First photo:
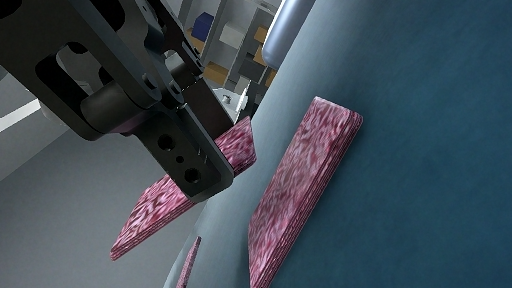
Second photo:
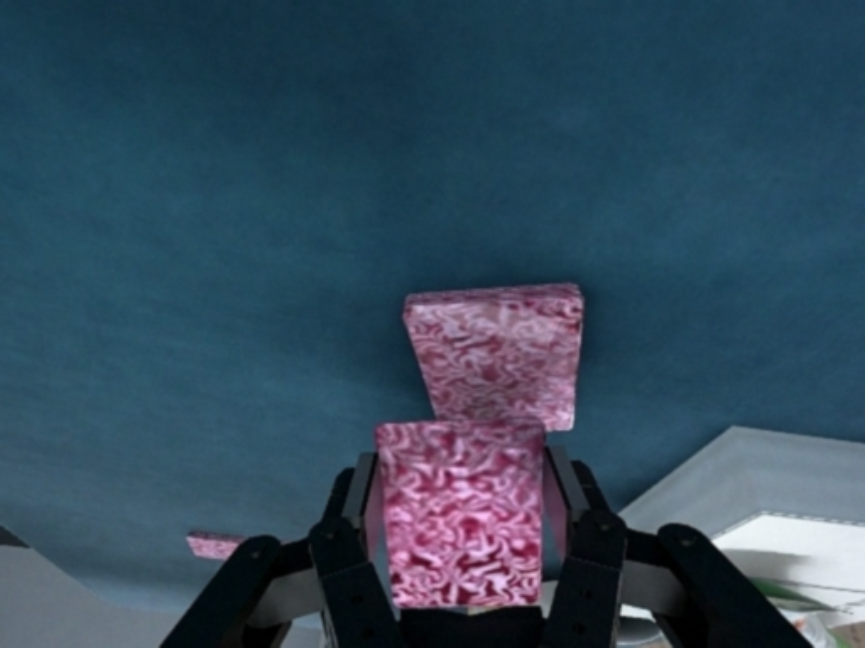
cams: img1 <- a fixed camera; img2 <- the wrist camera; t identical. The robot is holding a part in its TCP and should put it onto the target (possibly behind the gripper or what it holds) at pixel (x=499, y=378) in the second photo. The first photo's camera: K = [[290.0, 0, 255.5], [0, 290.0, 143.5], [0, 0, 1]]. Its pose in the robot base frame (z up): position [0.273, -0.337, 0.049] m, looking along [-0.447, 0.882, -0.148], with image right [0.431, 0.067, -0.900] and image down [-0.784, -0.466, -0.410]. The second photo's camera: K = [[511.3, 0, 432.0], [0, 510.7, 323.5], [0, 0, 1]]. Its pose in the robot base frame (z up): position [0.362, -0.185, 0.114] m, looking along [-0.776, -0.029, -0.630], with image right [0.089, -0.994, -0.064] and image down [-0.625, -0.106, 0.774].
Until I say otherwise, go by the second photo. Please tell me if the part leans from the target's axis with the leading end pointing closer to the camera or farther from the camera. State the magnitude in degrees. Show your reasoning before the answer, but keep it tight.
If it were straight, the part would be seen about 71° from end-on
It's seen about 44° from end-on
Its back end leans 71 - 44 = 27° closer to the camera, so its leading end points farther from the camera
Answer: Farther, 27 degrees

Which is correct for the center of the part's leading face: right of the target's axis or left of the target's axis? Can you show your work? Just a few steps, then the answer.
Leading end at [464, 517], target at [499, 378]
Gap along the axis ≈ 43.2 mm
Pushed straight on, it lands at [467, 415]
Its miss has a component of 32.3 px left
Scale that way ≈ 2.49 px/mm
Offset = 32.3 / 2.49 = 13.0 mm
Answer: Left

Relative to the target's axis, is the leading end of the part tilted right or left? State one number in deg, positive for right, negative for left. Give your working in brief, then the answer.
Leading end at [464, 517]
10 mm back along its center line: [466, 538]
If it were straight, that would be at [464, 545]
The difference has a component of 2.2 px right
At about 2.8 px/mm, that's 2.2 / 2.8 = 0.8 mm
Its back end leans asin(0.8 / 10) = 5° that way, so its leading end points left
Answer: -5

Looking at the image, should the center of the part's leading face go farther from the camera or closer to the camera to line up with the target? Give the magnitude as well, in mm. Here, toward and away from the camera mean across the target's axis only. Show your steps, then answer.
The second photo: leading end at [464, 517], target at [499, 378]
The first photo: leading end at [188, 184], target at [286, 183]
Let g be the gap along the axis, d the offset away from the second photo's camera, and s the offset to the right in the second photo
s ≈ -13.0 mm
In the second photo it looks 51.6 mm out along the axis: 0.84 g + 0.55 d + 0.02 s = 51.6
In the first photo it looks 21.8 mm across the axis (down is positive): 0.93 d + 0.38 s = 21.8
Solving: g = 42.9 mm, d = 28.8 mm
Answer: Closer, 28.8 mm

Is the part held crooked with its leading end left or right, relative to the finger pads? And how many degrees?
Hard to tell from this view: somewhere between 27 degrees left and 11 degrees right. A closer look or another angle would help.

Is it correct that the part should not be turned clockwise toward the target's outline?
Yes
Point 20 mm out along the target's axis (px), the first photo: [249, 166]
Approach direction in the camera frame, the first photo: [0.90, 0.41, 0.15]
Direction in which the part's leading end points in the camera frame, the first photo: [0.59, 0.73, 0.34]
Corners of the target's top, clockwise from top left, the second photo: [400, 306], [587, 294], [573, 432], [440, 434]
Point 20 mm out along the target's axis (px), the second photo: [500, 425]
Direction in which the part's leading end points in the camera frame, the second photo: [0.01, -0.39, 0.92]
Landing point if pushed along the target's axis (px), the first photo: [260, 213]
